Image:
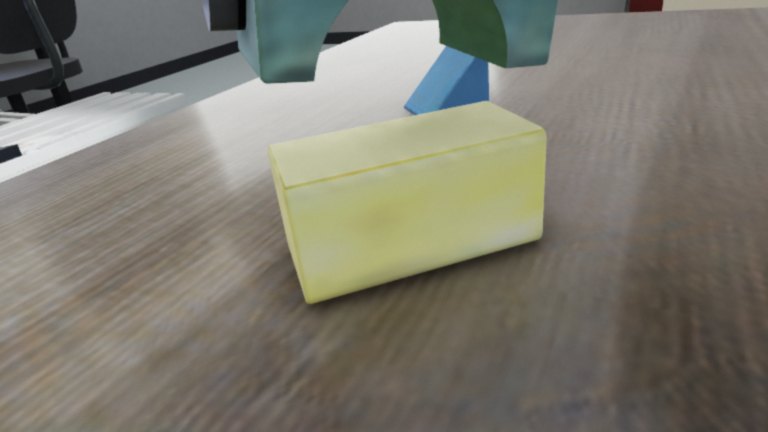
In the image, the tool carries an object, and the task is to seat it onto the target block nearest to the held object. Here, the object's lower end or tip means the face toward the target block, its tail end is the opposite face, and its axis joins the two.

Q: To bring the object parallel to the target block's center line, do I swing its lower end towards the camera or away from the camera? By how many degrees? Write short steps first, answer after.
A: Lower end at (391, 58)
10 mm back along its center line: (393, 9)
If it were straight, that would be at (387, 9)
The difference has a component of 0.0 px towards the camera
At about 0.57 px/mm, that's 0.0 / 0.57 = 0.0 mm
Its tail end leans asin(0.0 / 10) = 0° that way
Answer: 0°
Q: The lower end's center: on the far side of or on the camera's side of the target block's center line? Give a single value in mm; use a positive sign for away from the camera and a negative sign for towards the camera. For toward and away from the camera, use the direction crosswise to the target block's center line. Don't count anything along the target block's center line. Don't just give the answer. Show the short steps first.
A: Lower end at (391, 58), target block at (400, 136)
Gap along the axis ≈ 17.5 mm
Pushed straight on, it lands at (399, 136)
Its miss has a component of 0.0 px away from the camera
Scale that way ≈ 1.43 px/mm
Offset = 0.0 / 1.43 = 0.0 mm
Answer: 0.0
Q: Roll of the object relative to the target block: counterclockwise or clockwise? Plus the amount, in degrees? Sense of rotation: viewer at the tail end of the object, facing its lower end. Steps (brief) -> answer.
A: Across its lower end, its midline runs from (248, 66) to (511, 52)
Matched to the target block, that would run from (247, 65) to (515, 53)
So it's rolled about 3° counterclockwise
Answer: Counterclockwise, 3°
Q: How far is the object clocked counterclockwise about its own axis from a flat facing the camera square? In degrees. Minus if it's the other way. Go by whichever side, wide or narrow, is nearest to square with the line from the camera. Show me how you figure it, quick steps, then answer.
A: Across its lower end, its midline runs from (248, 66) to (511, 52)
Square to the camera, that would run from (250, 54) to (533, 63)
So it's rolled about 23° counterclockwise
Answer: 23
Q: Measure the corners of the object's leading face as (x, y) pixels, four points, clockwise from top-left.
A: (237, 52), (478, 41), (551, 65), (262, 85)
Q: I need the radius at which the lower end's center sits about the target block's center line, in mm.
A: 0.3 mm
